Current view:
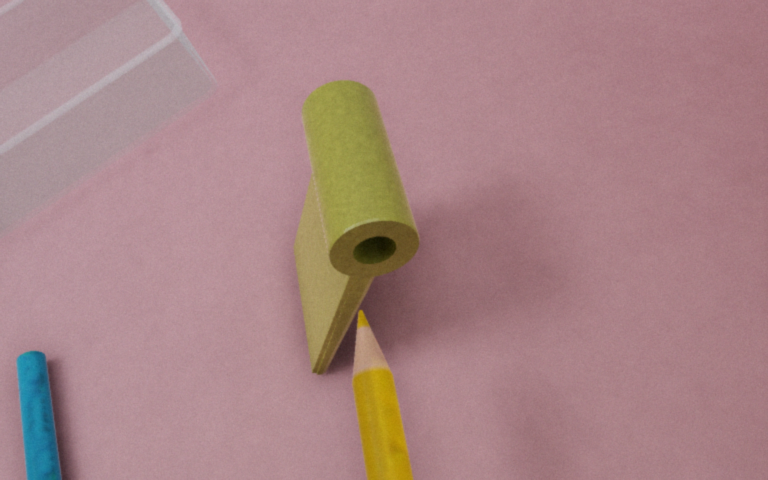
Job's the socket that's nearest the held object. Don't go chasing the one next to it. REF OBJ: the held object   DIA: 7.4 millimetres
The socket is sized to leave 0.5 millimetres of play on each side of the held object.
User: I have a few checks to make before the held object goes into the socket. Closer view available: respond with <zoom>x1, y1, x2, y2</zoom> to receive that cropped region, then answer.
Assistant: <zoom>200, 160, 450, 410</zoom>
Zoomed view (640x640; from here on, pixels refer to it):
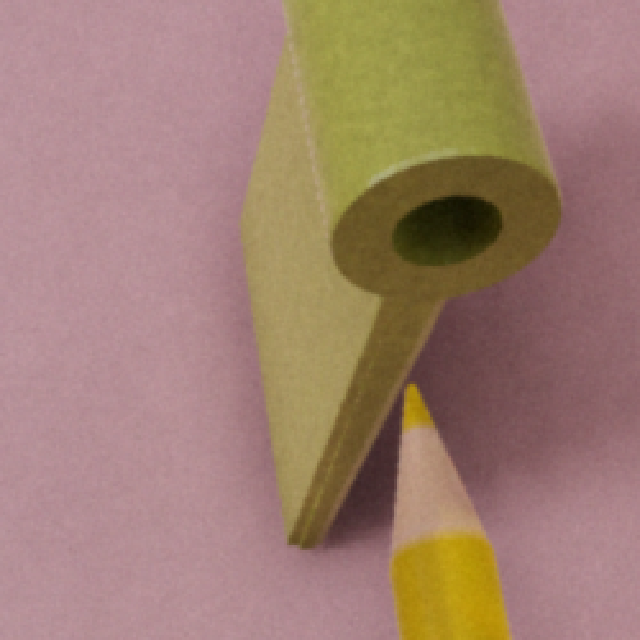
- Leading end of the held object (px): [410, 386]
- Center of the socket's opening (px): [447, 231]
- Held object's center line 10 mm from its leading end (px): [433, 513]
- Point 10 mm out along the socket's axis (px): [475, 344]
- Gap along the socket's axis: 8.6 mm
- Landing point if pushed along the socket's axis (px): [390, 291]
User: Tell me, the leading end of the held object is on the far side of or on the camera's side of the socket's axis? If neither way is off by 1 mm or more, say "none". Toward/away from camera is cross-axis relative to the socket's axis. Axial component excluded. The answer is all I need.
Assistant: Far side
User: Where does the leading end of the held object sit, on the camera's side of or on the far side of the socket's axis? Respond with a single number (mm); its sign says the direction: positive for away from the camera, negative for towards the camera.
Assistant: +5.9
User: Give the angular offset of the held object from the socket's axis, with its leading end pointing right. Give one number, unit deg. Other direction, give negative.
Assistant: +2
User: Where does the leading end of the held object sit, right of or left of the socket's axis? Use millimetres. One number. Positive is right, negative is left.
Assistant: -5.2
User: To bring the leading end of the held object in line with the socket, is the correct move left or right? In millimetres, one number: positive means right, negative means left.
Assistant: +5.2
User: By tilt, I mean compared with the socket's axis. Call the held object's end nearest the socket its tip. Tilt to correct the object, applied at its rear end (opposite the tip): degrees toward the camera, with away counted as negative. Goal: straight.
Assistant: 4°
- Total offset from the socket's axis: 7.9 mm
